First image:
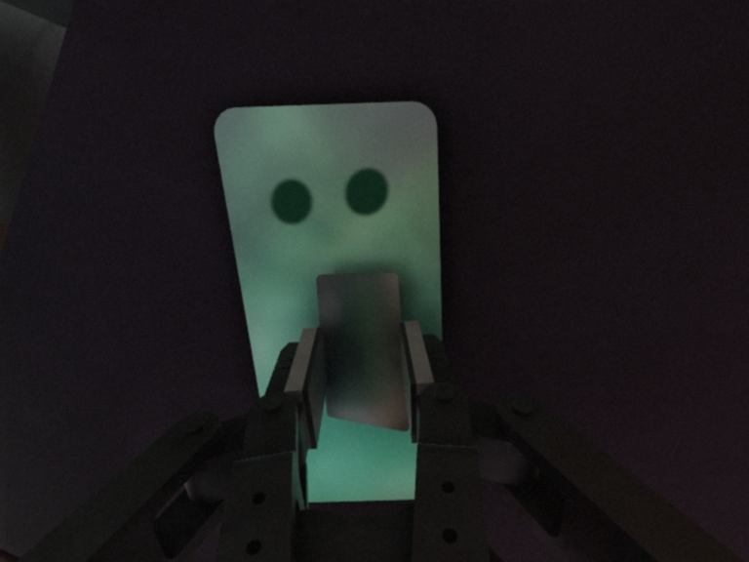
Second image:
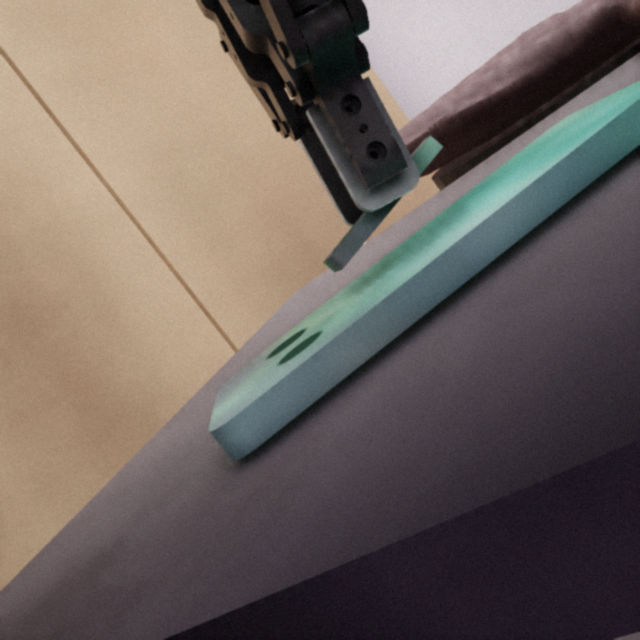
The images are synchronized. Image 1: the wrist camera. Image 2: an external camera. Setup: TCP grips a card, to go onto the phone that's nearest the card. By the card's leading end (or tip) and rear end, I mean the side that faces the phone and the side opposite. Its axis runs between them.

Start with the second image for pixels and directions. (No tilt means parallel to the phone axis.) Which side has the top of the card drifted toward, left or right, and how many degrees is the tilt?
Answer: Left, 13°
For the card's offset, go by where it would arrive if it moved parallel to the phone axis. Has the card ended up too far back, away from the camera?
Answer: Yes
